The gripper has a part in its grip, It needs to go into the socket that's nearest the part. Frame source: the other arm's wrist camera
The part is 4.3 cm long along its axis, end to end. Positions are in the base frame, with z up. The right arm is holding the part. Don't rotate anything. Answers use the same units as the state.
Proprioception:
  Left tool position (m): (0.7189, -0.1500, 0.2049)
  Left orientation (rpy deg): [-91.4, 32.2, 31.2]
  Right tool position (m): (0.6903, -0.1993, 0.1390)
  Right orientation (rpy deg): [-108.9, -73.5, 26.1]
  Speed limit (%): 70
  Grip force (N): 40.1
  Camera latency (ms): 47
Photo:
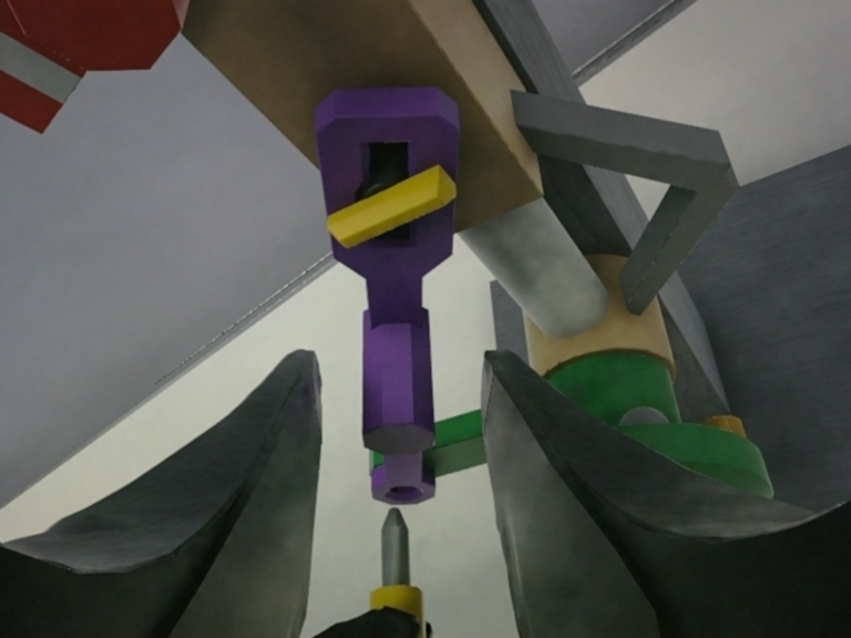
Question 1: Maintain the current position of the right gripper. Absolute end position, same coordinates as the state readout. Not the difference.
(0.6903, -0.1993, 0.1390)
